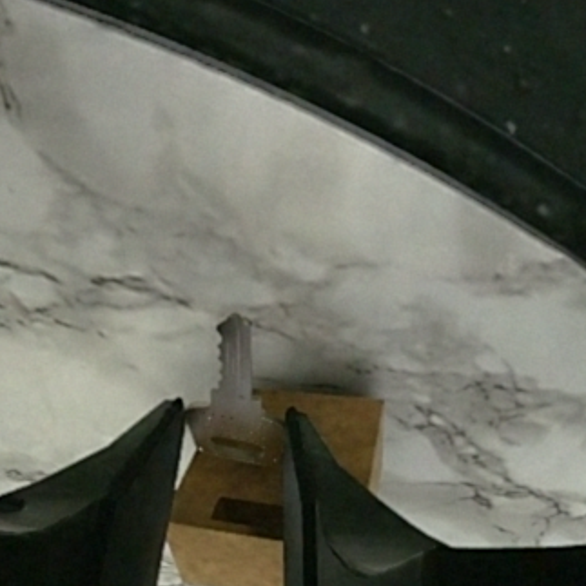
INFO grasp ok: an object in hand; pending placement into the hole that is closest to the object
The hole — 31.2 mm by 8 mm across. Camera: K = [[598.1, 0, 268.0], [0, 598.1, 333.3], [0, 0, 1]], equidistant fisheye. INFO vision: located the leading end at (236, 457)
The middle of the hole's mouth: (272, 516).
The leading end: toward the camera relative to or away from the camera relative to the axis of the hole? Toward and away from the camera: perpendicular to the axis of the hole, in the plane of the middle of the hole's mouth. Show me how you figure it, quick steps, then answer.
Leading end at (236, 457), hole at (272, 516)
Gap along the axis ≈ 7.1 mm
Pushed straight in, it lands at (240, 475)
Its miss has a component of 45.7 px away from the camera
Scale that way ≈ 2.84 px/mm
Offset = 45.7 / 2.84 = 16.1 mm
Final answer: away

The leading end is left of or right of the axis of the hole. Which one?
left

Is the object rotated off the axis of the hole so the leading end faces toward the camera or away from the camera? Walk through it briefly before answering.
If it were straight, the object would be seen about 45° from end-on
It's seen about 33° from end-on
Its rear end leans 45 - 33 = 12° toward the camera, so its leading end points away from the camera
Final answer: away

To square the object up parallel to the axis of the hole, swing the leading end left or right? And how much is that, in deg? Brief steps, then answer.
Leading end at (236, 457)
50 mm back along its center line: (233, 319)
If it were straight, that would be at (206, 293)
The difference has a component of 23.2 px right
At about 4.8 px/mm, that's 23.2 / 4.8 = 4.8 mm
Its rear end leans asin(4.8 / 50) = 6° that way, so its leading end points left
Final answer: 6° right

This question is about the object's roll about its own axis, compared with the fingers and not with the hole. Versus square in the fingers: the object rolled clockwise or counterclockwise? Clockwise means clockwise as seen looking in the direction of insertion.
clockwise

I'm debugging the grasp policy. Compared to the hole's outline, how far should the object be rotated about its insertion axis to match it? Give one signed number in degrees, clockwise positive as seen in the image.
2°
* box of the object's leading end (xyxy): [197, 446, 276, 468]
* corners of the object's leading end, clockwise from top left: (199, 446), (276, 462), (274, 468), (197, 452)
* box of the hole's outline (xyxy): [209, 496, 335, 537]
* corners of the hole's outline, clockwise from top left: (219, 496), (335, 512), (329, 537), (209, 519)
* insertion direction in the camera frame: [0.10, 0.83, 0.55]
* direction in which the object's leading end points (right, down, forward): [-0.03, 0.71, 0.70]
